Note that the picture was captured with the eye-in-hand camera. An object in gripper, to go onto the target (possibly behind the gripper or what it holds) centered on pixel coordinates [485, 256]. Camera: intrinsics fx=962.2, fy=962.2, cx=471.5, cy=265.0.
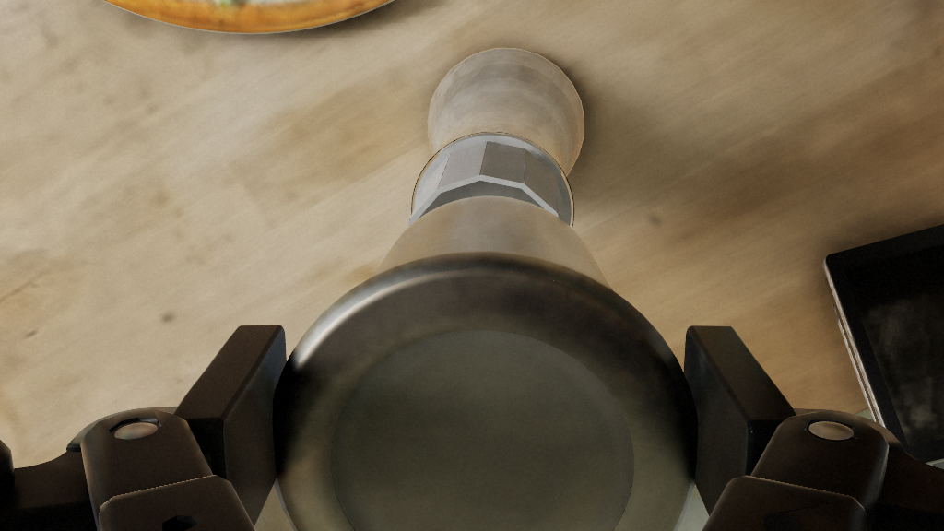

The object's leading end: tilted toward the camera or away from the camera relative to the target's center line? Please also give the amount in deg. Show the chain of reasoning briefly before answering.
If it were straight, the object would be seen about 22° from end-on
It's seen about 23° from end-on
Its back end leans 23 - 22 = 1° away from the camera, so its leading end points toward the camera
Answer: toward, 1°
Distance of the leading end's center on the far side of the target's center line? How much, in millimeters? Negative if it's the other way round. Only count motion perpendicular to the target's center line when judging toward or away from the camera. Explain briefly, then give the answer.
Leading end at [489, 305], target at [485, 256]
Gap along the axis ≈ 42.3 mm
Pushed straight on, it lands at [497, 242]
Its miss has a component of 15.5 px toward the camera
Scale that way ≈ 3.77 px/mm
Offset = 15.5 / 3.77 = 4.1 mm
Answer: -4.1
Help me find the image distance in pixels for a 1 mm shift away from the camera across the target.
3.7
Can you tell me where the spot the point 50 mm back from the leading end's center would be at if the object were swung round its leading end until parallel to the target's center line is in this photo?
[476, 420]
